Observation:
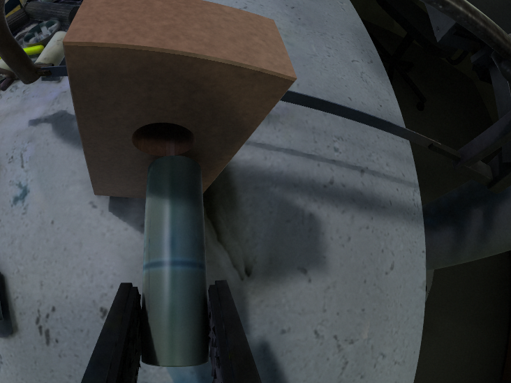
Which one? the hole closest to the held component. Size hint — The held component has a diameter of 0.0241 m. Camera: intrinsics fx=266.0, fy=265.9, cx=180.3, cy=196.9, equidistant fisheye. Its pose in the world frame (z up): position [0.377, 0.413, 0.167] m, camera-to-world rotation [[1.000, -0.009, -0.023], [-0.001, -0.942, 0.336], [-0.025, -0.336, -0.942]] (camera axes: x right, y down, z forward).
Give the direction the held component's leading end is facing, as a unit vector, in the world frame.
[-0.01, 0.99, -0.14]

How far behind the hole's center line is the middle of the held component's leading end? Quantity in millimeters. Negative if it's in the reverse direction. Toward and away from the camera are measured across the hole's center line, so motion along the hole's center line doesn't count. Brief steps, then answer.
Leading end at (174, 170), hole at (163, 141)
Gap along the axis ≈ 4.4 mm
Pushed straight in, it lands at (174, 162)
Its miss has a component of 20.7 px away from the viewer
Scale that way ≈ 1.14 px/mm
Offset = 20.7 / 1.14 = 18.2 mm
Final answer: 18.2

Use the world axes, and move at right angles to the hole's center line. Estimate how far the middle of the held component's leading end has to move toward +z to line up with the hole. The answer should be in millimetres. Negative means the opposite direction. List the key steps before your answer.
Move to the right ≈ -4.9 mm, along [1.00, 0.00, -0.07]
Move away from the viewer ≈ -18.1 mm, along [-0.07, 0.00, -1.00]
z: -4.9 × -0.07 + -18.1 × -1.0 = 18.4 mm
Final answer: 18.4

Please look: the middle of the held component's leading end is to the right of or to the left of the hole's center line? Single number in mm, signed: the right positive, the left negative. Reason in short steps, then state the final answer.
Leading end at (174, 170), hole at (163, 141)
Gap along the axis ≈ 4.4 mm
Pushed straight in, it lands at (174, 162)
Its miss has a component of 11.5 px to the right
Scale that way ≈ 2.34 px/mm
Offset = 11.5 / 2.34 = 4.9 mm
Final answer: 4.9

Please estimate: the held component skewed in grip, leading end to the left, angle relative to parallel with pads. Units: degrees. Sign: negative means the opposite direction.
-1

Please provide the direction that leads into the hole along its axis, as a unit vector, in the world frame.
[0.00, 1.00, 0.00]

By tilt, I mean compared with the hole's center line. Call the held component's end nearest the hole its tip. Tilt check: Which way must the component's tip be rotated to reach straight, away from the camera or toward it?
The tip must be rotated 8° toward the camera.

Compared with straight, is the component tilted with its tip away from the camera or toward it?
It's tilted with its tip away from the camera.

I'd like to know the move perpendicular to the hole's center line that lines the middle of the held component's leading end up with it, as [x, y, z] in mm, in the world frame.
[-3.6, 0.0, 18.4]

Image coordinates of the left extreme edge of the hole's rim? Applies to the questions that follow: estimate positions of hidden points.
(131, 140)

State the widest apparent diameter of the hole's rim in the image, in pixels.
64

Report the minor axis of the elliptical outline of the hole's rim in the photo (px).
33

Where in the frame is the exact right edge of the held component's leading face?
(201, 171)

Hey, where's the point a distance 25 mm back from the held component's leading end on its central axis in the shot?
(174, 222)

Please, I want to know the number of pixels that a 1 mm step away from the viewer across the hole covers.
1.3

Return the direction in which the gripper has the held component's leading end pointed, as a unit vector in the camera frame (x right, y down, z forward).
[-0.01, -0.89, 0.46]
